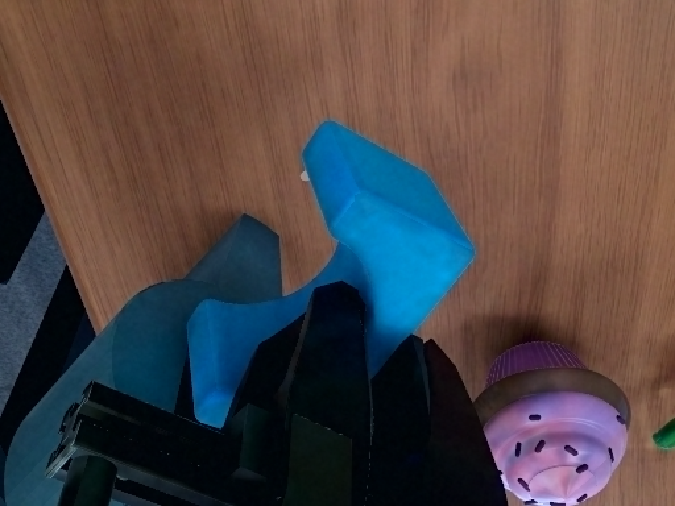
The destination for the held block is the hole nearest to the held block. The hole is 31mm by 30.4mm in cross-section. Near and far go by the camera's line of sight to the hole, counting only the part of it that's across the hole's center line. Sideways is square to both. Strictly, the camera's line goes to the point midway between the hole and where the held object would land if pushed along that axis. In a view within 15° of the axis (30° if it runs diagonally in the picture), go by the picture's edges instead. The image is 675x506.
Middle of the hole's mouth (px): [240, 394]
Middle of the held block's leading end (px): [245, 391]
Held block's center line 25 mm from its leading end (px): [309, 310]
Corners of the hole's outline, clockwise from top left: [194, 317], [296, 374], [290, 478], [172, 420]
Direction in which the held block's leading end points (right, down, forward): [-0.57, 0.74, 0.36]
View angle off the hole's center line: 49.6 degrees
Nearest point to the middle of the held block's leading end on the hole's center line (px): [256, 380]
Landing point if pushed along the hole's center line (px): [229, 406]
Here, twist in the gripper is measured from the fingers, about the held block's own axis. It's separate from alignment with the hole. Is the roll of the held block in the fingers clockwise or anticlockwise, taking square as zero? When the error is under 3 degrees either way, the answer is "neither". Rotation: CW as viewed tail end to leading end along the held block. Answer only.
Anticlockwise
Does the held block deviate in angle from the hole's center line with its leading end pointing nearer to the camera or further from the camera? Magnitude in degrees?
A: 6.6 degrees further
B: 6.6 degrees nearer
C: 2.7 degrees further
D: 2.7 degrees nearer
B
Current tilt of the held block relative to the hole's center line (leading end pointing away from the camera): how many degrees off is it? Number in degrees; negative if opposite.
-6.6
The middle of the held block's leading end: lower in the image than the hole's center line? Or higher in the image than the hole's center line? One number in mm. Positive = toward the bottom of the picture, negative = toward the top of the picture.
0
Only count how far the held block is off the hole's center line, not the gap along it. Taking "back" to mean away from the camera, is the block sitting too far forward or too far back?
too far forward
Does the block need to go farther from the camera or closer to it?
Farther from the camera, by 5 mm.
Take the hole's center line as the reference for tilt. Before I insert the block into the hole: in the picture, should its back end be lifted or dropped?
Dropped
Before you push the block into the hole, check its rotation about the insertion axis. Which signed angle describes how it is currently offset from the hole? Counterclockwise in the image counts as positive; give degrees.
+7.5°
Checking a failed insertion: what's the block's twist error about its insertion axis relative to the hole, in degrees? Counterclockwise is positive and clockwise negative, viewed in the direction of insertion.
7.5°
